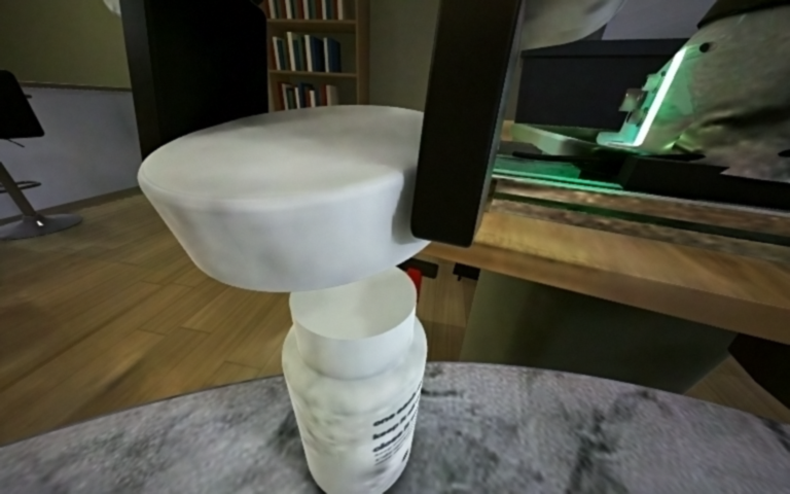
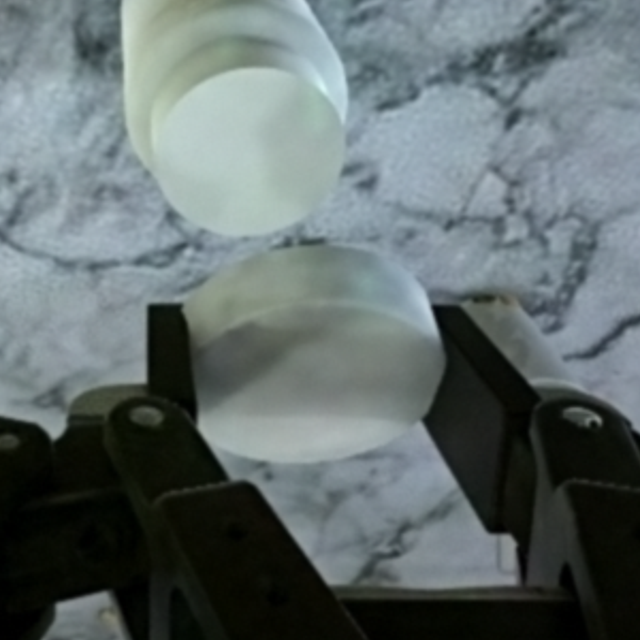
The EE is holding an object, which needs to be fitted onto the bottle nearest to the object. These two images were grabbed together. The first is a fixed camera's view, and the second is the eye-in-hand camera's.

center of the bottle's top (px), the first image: [355, 289]
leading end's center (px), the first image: [328, 201]
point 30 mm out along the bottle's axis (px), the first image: [352, 202]
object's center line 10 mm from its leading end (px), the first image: [316, 150]
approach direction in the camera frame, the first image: [-0.05, 0.87, 0.49]
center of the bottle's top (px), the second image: [250, 156]
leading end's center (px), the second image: [300, 332]
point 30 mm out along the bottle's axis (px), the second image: [273, 235]
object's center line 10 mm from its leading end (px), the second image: [309, 377]
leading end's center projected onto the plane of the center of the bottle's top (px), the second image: [268, 225]
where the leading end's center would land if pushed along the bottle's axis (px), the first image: [338, 332]
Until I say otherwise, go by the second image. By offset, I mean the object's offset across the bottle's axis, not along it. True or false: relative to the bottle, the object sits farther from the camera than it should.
True
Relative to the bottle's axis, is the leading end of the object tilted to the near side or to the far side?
near side
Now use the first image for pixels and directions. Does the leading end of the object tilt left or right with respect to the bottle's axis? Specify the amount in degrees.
right, 7°
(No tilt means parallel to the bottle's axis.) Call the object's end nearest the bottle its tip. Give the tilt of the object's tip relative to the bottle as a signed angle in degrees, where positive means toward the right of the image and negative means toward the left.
+7°
